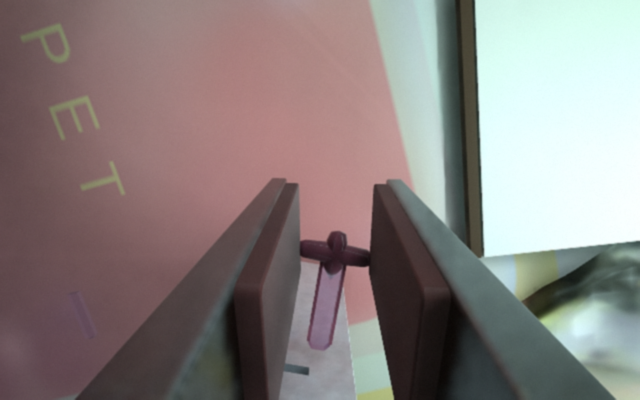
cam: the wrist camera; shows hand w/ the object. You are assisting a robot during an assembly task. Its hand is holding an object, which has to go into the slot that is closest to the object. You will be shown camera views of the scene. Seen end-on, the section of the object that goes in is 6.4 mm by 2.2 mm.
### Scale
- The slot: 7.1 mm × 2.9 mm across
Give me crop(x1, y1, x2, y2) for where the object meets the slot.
crop(190, 200, 390, 400)
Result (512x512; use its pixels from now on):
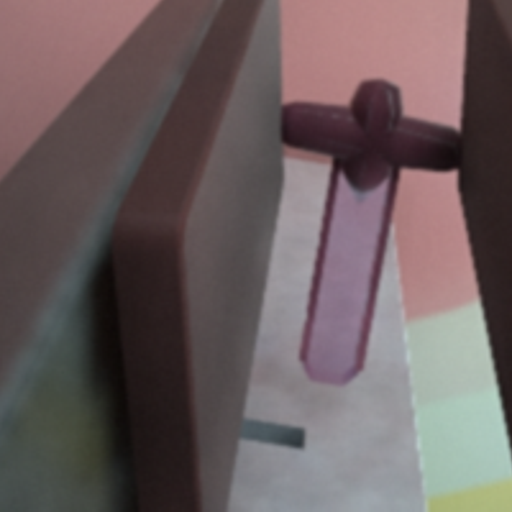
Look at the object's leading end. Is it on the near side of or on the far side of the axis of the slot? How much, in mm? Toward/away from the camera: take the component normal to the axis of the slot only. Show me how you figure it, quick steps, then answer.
Leading end at (327, 377), slot at (268, 432)
Gap along the axis ≈ 4.5 mm
Pushed straight in, it lands at (320, 417)
Its miss has a component of 25.8 px to the far side
Scale that way ≈ 6.82 px/mm
Offset = 25.8 / 6.82 = 3.8 mm
Final answer: 3.8 mm to the far side
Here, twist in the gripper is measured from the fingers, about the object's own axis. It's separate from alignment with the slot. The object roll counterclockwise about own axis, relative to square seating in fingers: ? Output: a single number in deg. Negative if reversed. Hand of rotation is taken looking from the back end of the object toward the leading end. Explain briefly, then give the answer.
Across its leading end, its midline runs from (300, 373) to (355, 382)
Square in the fingers, that would run from (300, 372) to (355, 382)
So it's rolled about 1° counterclockwise
Final answer: +1
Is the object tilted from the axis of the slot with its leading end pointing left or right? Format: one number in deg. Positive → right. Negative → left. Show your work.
Leading end at (327, 377)
30 mm back along its center line: (379, 91)
If it were straight, that would be at (382, 92)
The difference has a component of 3.0 px left
At about 10.65 px/mm, that's 3.0 / 10.65 = 0.3 mm
Its back end leans asin(0.3 / 30) = 1° that way, so its leading end points right
Final answer: +1
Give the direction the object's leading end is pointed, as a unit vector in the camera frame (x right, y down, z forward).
[-0.16, 0.97, 0.16]
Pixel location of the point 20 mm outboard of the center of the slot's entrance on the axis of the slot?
(303, 241)
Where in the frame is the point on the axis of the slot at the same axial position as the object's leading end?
(276, 391)
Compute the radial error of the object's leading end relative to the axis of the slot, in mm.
6.0
